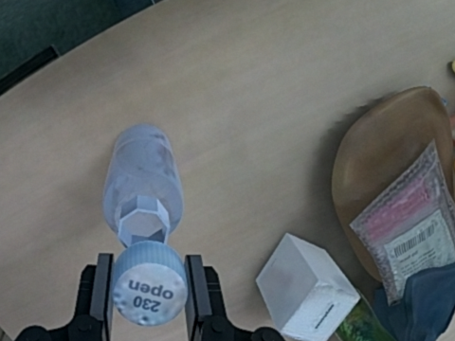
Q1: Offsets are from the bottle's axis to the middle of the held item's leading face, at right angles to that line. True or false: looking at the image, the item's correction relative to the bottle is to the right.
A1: False

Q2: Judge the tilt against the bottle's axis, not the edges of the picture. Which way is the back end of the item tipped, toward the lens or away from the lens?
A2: Toward the lens

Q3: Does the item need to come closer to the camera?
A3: Yes.

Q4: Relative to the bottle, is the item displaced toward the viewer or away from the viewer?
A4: Away from the viewer
